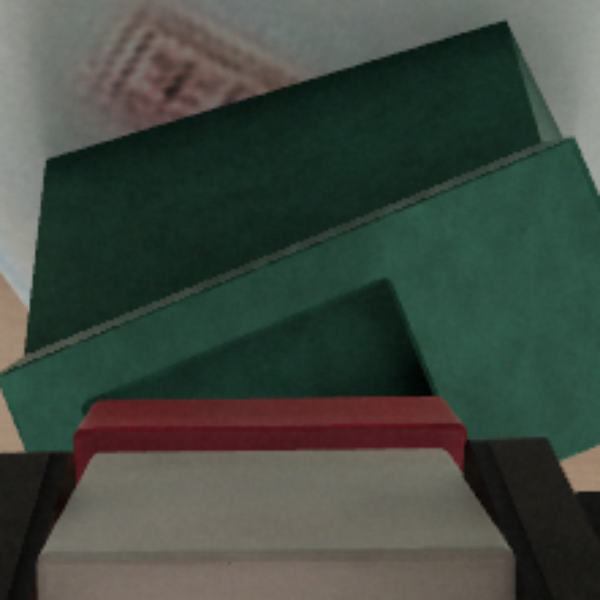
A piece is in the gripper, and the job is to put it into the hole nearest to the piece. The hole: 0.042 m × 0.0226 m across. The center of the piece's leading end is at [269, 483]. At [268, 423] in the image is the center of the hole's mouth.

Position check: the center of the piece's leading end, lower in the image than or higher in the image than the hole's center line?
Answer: Lower
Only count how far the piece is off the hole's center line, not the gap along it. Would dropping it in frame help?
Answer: No
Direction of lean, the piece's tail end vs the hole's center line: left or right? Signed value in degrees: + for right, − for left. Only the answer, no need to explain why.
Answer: 0
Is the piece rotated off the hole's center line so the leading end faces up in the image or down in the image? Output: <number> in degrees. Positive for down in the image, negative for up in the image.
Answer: -1
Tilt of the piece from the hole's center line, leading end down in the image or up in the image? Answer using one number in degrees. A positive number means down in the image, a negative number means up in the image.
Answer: -1
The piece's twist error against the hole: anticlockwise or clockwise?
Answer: The twist error is clockwise.
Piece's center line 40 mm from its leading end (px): [273, 570]
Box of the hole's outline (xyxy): [78, 275, 459, 572]
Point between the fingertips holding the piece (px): [272, 580]
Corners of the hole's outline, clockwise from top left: [78, 403], [389, 275], [459, 443], [146, 572]
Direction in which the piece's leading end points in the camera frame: [0.02, 0.02, 1.00]
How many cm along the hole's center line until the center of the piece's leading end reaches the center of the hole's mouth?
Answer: Can't tell exactly from nearly end-on: about 2.40 to 4.80 cm. A look from the side would settle it.
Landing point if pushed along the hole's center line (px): [269, 442]
